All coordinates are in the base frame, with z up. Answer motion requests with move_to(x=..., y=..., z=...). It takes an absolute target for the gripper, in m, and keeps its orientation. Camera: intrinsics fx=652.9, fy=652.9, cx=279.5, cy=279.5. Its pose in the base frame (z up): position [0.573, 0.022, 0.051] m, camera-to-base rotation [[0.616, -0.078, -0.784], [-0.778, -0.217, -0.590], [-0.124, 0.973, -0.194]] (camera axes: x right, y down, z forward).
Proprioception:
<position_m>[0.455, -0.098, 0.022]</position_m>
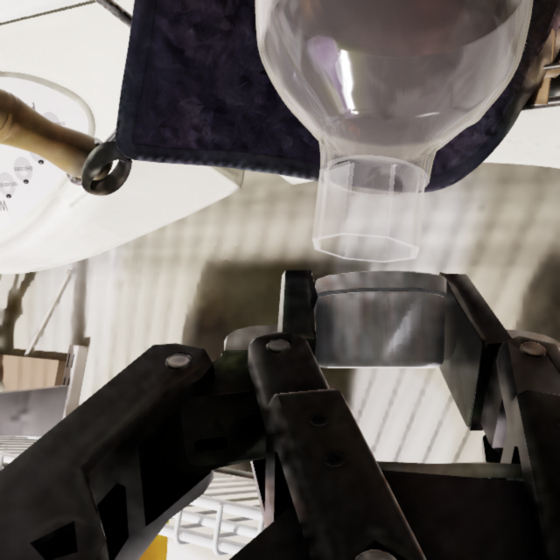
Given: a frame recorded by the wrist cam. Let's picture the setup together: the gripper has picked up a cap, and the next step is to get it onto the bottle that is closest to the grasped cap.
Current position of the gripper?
[0.455, -0.098, 0.022]
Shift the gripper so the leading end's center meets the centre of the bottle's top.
move_to(x=0.454, y=-0.093, z=0.015)
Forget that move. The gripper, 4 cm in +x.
move_to(x=0.495, y=-0.098, z=0.022)
